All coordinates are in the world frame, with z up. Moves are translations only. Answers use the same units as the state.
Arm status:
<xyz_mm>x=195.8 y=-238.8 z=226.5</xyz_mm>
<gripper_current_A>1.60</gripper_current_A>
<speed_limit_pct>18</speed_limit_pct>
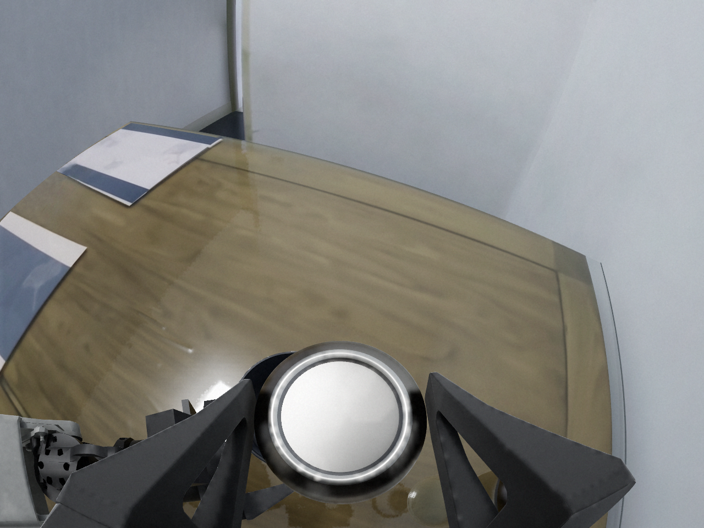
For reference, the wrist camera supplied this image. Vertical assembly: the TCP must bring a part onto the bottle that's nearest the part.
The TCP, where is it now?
x=195.8 y=-238.8 z=226.5
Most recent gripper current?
1.60 A
